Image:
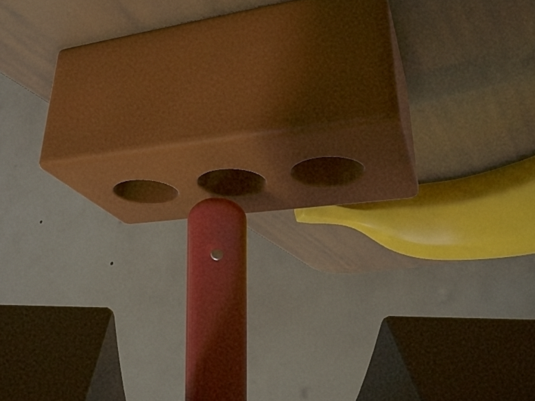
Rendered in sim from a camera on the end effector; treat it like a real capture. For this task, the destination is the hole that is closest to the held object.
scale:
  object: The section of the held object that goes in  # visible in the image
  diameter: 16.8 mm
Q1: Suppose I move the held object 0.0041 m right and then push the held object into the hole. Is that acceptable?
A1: Not yet. Swing the held object's tail end 5° to the far side, pivoting on its leading end. Then make that move, and guide it straight in.
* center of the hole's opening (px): [231, 182]
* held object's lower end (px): [217, 202]
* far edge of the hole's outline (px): [231, 195]
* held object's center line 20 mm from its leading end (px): [216, 269]
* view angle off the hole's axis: 68°
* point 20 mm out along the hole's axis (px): [231, 249]
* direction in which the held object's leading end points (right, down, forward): [0.02, -0.86, 0.52]
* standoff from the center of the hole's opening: 0.0060 m
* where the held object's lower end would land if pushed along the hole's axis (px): [217, 182]
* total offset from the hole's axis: 0.0041 m
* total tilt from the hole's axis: 5°
